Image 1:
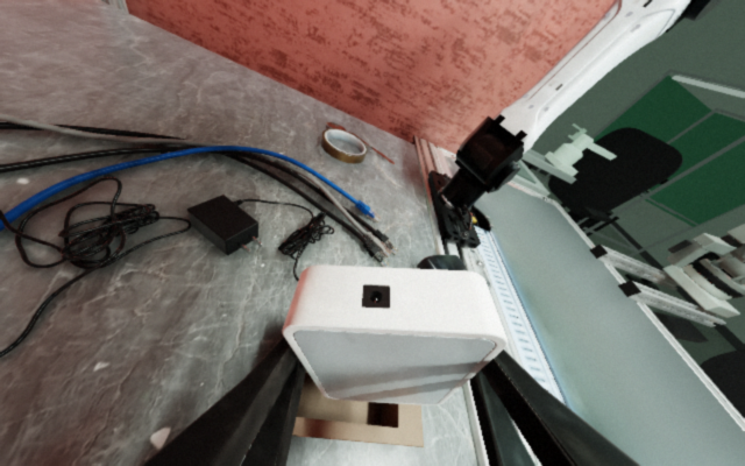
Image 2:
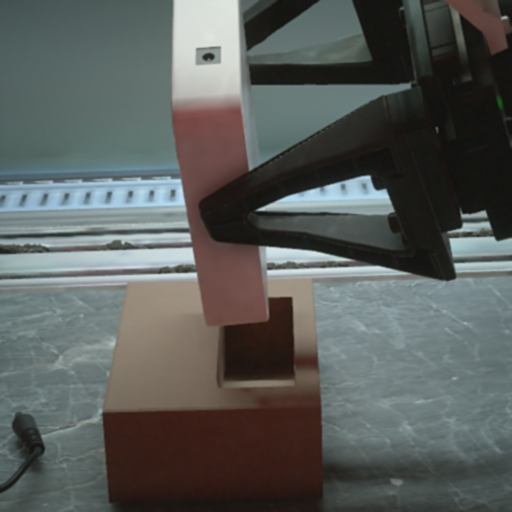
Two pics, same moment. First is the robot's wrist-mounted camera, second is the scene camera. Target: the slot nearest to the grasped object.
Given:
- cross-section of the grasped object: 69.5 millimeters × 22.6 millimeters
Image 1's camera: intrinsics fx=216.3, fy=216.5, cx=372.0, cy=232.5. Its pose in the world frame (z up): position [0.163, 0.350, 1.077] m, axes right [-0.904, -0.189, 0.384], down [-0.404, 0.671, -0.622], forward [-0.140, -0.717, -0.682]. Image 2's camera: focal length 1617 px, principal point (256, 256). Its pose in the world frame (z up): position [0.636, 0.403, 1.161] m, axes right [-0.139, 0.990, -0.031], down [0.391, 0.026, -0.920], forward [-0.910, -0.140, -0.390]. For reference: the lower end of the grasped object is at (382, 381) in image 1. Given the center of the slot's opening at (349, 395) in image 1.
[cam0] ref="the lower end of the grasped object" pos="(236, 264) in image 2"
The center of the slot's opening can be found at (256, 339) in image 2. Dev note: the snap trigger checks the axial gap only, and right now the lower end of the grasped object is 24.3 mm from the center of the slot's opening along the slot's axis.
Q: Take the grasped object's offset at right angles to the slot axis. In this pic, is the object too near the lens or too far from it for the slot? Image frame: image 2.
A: Too far
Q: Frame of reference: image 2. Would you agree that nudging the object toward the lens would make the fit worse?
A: No
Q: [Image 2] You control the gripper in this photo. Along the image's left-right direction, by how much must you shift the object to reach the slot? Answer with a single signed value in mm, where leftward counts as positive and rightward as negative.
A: -6 mm
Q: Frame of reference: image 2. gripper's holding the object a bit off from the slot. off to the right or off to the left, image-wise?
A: to the left
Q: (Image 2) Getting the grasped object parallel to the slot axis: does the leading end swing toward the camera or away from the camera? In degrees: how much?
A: 23 deg toward
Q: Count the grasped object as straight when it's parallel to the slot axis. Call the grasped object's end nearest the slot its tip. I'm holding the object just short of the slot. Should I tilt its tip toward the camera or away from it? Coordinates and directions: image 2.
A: Toward the camera.
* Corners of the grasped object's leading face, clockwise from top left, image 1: (337, 359), (427, 364), (433, 406), (331, 400)
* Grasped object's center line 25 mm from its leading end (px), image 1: (384, 369)
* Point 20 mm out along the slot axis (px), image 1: (359, 391)
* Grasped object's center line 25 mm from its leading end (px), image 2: (230, 216)
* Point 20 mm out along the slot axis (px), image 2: (254, 289)
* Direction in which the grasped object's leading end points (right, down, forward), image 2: [0.09, 0.70, 0.71]
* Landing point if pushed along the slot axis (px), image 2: (239, 324)
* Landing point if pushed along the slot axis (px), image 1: (368, 386)
